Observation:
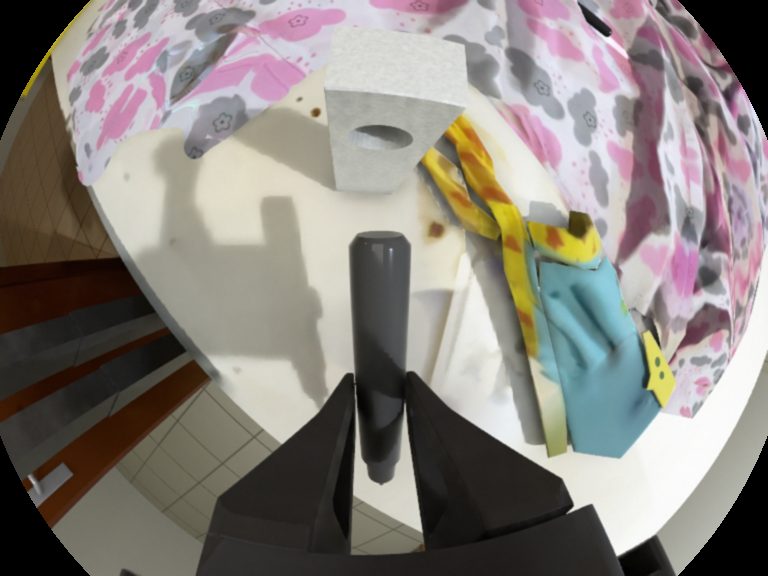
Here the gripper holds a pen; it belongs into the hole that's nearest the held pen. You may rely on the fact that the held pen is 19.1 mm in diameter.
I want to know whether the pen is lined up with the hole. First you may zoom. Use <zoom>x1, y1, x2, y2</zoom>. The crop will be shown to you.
<zoom>130, 20, 530, 420</zoom>
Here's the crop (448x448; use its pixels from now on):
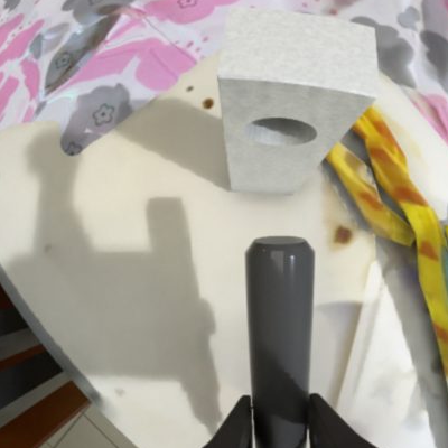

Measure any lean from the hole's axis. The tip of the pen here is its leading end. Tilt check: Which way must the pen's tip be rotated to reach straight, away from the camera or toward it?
The tip must be rotated 13° away from the camera.

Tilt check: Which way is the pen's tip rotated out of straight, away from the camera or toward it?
The tip is rotated 13° toward the camera.

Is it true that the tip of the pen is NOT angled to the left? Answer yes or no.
no

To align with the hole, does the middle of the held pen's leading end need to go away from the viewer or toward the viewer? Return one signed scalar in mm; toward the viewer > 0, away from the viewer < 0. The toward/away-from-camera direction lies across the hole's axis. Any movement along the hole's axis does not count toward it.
0.4
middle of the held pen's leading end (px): [279, 239]
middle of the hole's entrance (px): [280, 133]
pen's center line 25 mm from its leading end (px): [280, 324]
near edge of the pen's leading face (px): [280, 245]
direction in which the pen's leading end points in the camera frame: [0.00, -0.94, -0.35]
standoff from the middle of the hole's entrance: 30.7 mm
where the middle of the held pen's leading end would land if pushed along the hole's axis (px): [285, 133]
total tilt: 14°
